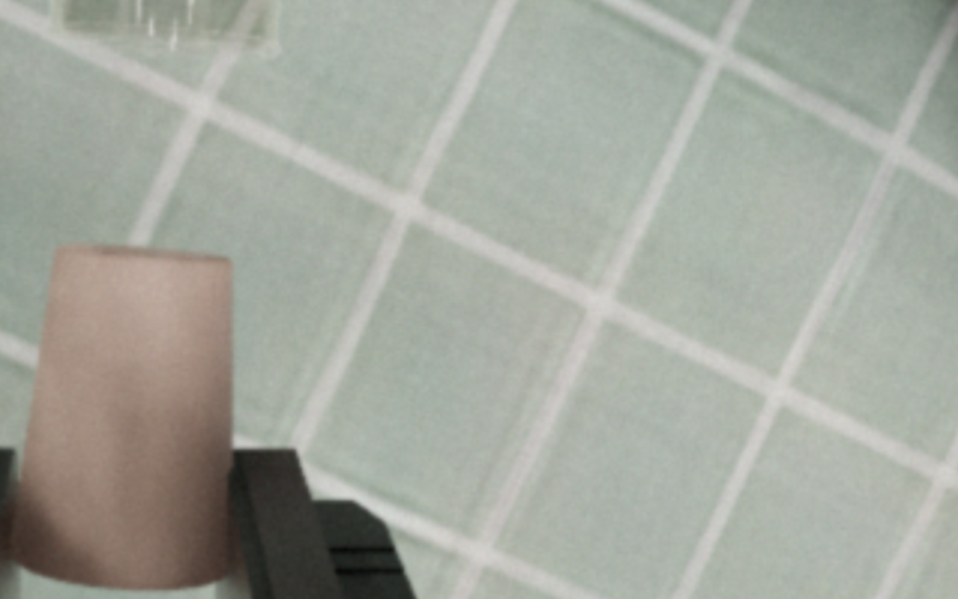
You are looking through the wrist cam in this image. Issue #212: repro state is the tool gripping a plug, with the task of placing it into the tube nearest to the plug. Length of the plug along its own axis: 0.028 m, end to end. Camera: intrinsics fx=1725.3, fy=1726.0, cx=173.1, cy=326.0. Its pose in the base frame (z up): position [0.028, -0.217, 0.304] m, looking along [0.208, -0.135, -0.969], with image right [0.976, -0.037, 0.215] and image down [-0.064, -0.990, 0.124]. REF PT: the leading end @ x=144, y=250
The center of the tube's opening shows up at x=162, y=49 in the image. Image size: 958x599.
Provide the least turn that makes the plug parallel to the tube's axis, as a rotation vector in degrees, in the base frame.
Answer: [1, 0, 0]

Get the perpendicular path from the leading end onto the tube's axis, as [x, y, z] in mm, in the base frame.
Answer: [-0.5, 0.1, 3.8]

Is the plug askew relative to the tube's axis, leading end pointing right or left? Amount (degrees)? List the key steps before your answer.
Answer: Leading end at x=144, y=250
20 mm back along its center line: x=127, y=479
If it were straight, that would be at x=128, y=479
The difference has a component of 1.0 px left
At about 11.46 px/mm, that's 1.0 / 11.46 = 0.1 mm
Its back end leans asin(0.1 / 20) = 0° that way
So: 0°

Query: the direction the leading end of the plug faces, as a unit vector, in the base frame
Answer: [0.12, 0.99, -0.02]

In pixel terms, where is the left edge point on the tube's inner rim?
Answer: x=60, y=42

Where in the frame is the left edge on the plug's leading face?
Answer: x=53, y=244

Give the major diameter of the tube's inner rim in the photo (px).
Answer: 203 px

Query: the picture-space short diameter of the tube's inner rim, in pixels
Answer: 11 px

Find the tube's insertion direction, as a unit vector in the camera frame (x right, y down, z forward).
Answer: [0.07, -0.99, -0.10]

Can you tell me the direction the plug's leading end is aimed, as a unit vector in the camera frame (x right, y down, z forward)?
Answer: [0.08, -0.99, -0.09]

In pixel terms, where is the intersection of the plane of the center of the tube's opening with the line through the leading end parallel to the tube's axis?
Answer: x=158, y=51
